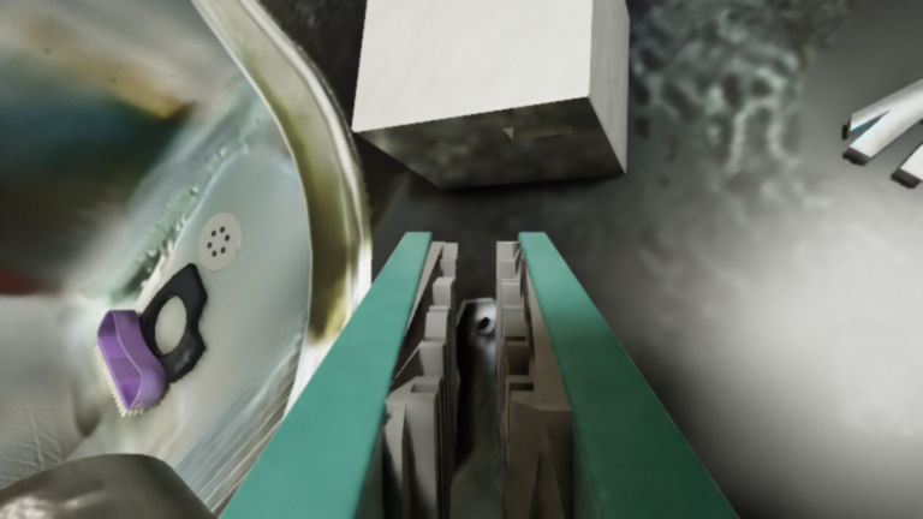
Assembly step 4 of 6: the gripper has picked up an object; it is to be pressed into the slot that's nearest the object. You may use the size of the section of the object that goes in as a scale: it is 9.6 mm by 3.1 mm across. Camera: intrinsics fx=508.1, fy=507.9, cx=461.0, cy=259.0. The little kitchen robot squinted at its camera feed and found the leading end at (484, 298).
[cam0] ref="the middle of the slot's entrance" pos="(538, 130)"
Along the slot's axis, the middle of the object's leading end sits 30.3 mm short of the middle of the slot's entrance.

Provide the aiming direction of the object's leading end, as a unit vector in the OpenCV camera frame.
[0.07, -1.00, -0.07]
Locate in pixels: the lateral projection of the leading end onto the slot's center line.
(529, 303)
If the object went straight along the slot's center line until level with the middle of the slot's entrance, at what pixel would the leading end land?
(496, 122)
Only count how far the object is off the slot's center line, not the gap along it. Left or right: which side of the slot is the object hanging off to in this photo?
left
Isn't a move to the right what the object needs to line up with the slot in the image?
Yes
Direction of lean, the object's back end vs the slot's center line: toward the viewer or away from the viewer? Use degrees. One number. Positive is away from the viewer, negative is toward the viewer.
13.9
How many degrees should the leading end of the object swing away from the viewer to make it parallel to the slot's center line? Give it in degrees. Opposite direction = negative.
13.9
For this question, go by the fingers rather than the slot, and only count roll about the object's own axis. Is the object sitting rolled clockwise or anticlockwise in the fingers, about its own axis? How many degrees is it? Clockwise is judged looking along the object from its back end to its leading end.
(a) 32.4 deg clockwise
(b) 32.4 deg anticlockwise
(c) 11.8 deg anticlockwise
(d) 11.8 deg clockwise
d
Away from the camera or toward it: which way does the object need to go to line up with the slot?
away
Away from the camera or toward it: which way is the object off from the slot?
toward
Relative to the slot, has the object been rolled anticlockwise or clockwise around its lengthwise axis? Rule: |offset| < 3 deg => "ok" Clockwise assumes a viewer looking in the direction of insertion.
clockwise
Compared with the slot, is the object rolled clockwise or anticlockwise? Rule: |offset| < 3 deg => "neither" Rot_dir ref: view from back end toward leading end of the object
clockwise
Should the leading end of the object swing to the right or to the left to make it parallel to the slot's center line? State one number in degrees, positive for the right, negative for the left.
-0.7
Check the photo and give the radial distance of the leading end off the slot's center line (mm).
8
